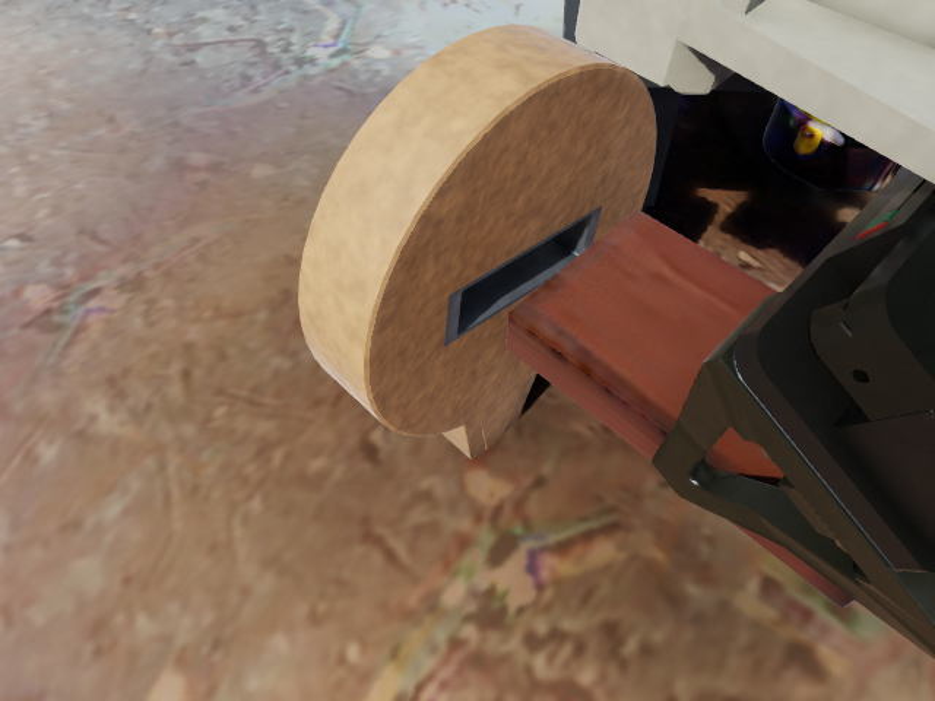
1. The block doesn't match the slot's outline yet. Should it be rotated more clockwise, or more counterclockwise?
It should be rotated more clockwise.
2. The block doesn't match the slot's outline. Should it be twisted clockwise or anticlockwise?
clockwise
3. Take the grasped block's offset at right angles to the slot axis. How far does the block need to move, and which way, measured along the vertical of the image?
7.0 mm toward the bottom
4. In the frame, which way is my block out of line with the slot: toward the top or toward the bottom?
top
